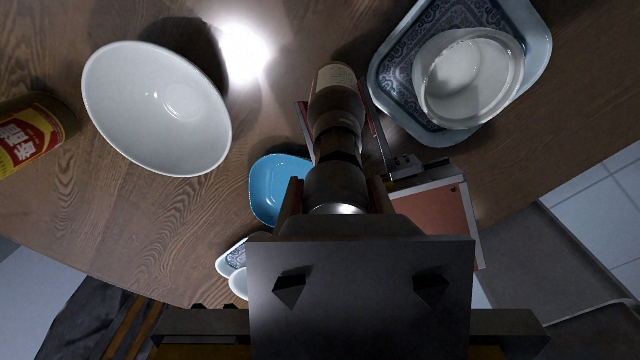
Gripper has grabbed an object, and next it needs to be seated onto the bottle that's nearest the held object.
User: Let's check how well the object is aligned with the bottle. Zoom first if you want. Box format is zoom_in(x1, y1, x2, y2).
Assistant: zoom_in(280, 120, 390, 230)
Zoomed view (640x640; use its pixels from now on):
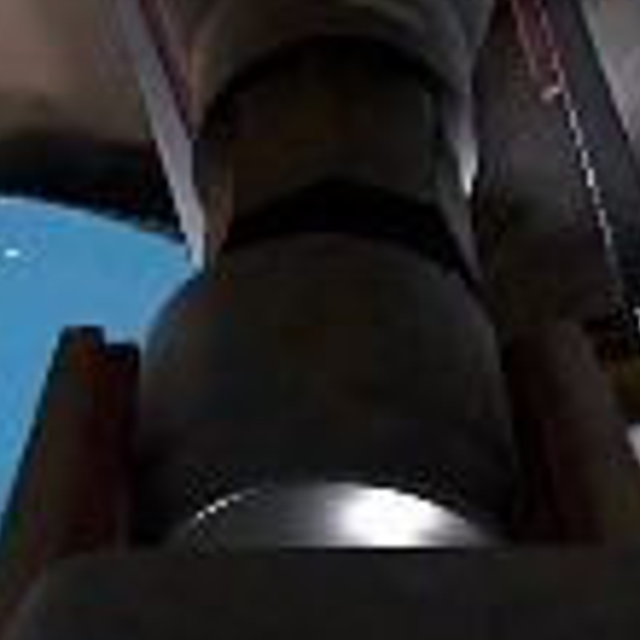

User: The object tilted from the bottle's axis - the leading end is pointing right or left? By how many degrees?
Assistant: 1° left

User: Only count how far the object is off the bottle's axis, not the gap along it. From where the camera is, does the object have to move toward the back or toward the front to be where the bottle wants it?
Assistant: front

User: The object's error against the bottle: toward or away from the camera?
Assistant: Away

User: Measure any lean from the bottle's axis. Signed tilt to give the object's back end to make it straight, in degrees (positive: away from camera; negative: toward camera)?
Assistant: -3°

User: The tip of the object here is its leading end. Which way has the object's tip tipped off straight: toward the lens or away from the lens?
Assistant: Toward the lens, by 3°.

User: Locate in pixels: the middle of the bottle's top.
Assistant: (339, 297)

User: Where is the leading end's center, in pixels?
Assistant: (317, 381)

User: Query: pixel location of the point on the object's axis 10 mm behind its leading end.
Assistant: (321, 460)

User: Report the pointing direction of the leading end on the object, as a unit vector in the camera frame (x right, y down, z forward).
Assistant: [0.01, -0.63, 0.78]

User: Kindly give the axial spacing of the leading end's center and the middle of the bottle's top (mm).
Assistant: 10.0

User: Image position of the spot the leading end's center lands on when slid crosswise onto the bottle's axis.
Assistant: (342, 362)

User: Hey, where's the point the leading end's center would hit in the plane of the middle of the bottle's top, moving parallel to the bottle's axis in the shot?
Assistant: (316, 315)

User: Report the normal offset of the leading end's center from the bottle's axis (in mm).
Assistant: 2.9
